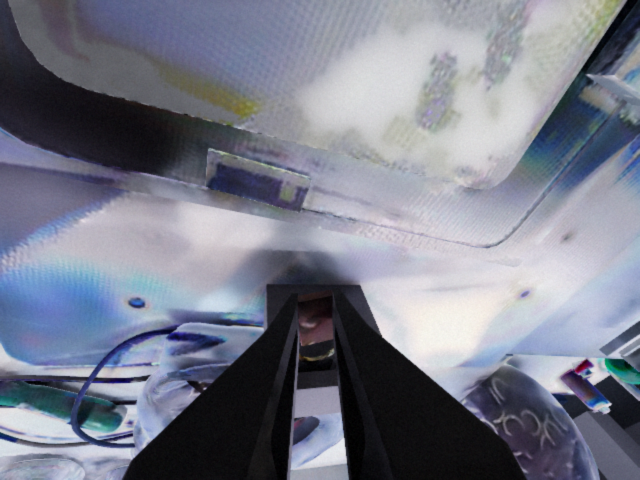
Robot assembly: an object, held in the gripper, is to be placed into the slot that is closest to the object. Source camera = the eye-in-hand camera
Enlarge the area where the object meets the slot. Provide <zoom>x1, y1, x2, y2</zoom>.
<zoom>250, 280, 370, 400</zoom>
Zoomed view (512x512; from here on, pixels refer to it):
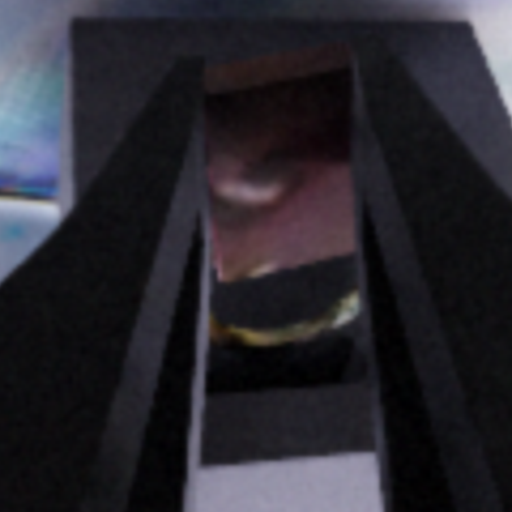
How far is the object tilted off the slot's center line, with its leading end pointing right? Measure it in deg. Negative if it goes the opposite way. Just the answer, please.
10.7
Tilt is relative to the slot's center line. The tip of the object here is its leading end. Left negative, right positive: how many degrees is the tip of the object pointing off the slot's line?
10.7°
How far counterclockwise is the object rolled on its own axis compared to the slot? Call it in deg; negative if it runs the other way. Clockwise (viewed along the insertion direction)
4.4
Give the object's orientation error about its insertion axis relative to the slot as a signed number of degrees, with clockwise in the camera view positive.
-4.4°
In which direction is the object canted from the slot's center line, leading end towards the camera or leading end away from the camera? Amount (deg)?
3.1° away
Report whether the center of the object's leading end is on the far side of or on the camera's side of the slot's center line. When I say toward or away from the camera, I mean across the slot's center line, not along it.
far side
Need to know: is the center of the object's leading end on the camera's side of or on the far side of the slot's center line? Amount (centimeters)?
0.38 cm to the far side
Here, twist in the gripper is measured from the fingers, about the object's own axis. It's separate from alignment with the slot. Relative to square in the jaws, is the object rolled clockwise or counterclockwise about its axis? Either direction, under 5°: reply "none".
counterclockwise
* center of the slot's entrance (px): [252, 365]
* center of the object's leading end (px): [289, 343]
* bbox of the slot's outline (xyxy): [137, 335, 362, 398]
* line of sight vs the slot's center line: 31.8°
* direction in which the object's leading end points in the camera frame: [0.02, 0.83, 0.55]
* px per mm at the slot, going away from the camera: 7.9
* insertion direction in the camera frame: [-0.17, 0.83, 0.54]
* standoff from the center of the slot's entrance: 0.07 cm
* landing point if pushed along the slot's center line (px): [288, 346]
